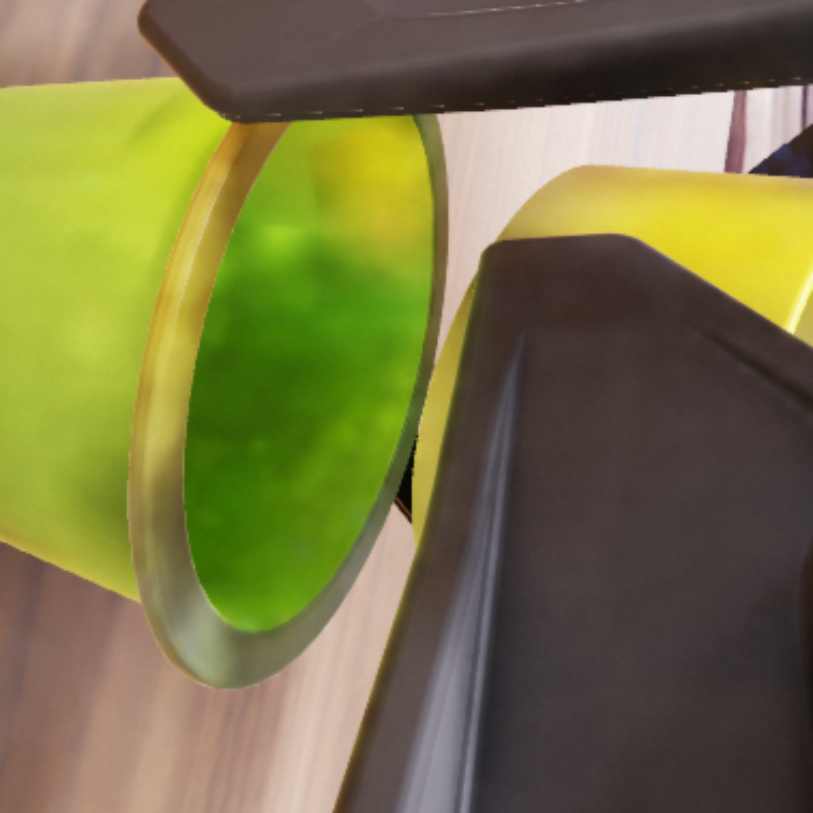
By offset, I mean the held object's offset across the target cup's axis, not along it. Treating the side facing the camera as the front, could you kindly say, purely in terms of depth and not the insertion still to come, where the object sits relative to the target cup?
Behind it
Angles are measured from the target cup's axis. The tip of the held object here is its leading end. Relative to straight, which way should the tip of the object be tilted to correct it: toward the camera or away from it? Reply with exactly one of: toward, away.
toward
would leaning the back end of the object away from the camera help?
yes
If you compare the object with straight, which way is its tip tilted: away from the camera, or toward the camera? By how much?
Away from the camera, 11 degrees
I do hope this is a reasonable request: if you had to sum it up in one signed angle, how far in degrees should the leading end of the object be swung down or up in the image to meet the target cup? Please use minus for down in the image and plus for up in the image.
-9°
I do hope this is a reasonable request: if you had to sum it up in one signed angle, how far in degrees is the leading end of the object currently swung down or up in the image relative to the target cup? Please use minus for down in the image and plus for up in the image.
+9°
